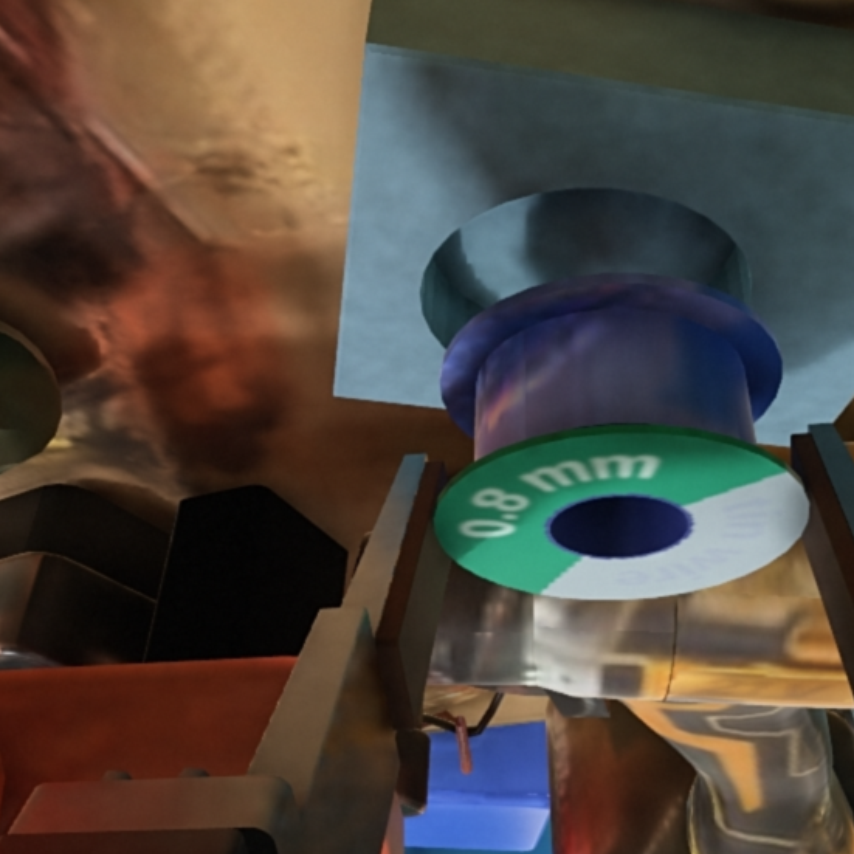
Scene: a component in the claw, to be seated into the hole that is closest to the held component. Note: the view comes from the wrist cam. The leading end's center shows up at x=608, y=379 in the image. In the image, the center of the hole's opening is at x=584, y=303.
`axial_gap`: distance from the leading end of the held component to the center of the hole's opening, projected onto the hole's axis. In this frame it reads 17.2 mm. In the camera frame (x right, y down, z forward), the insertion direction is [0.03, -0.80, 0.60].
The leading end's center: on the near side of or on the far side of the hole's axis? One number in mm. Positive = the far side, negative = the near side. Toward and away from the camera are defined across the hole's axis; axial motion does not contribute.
-0.9
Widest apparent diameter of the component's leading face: 340 px
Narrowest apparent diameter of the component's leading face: 188 px
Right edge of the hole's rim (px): x=751, y=295
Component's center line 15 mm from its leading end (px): x=613, y=458
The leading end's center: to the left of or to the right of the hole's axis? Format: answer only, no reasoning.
Right
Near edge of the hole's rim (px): x=577, y=188
